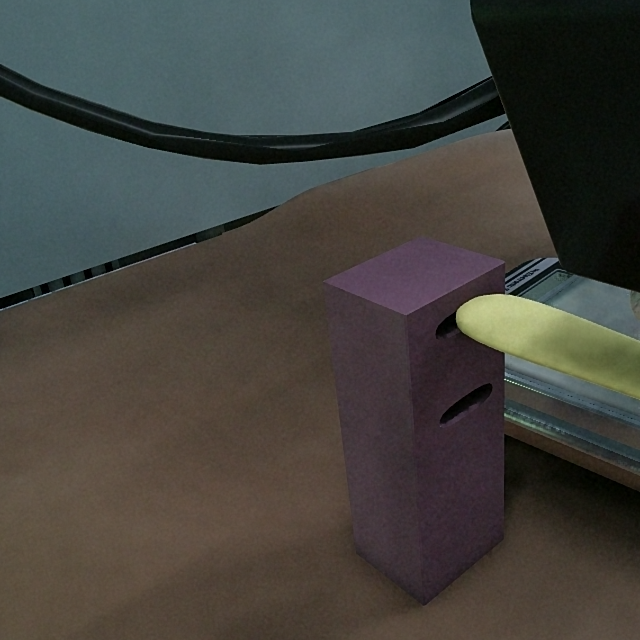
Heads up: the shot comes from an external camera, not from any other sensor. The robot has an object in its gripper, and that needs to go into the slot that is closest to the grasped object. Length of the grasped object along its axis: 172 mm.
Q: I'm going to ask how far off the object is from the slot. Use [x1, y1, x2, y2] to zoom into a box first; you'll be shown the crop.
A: [310, 100, 640, 430]
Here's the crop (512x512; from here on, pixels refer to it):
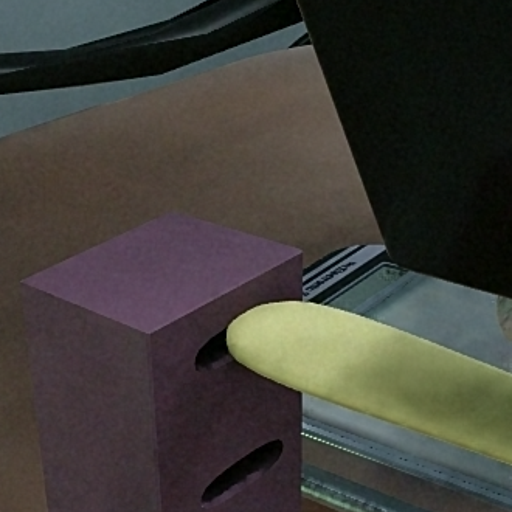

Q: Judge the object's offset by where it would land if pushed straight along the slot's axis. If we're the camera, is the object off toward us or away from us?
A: toward us

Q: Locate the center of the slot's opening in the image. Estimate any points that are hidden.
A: (239, 337)

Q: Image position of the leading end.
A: (240, 319)

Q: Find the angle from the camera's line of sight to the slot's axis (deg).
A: 55°

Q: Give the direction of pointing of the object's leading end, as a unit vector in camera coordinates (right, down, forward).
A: [-0.64, -0.30, 0.71]

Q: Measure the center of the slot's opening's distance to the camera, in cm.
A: 21.1 cm

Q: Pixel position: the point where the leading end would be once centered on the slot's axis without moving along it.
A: (240, 337)

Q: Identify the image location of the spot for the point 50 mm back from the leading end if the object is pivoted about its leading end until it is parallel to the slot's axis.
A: (503, 415)

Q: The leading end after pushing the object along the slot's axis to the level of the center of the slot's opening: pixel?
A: (240, 318)

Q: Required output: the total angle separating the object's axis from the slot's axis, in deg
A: 0°
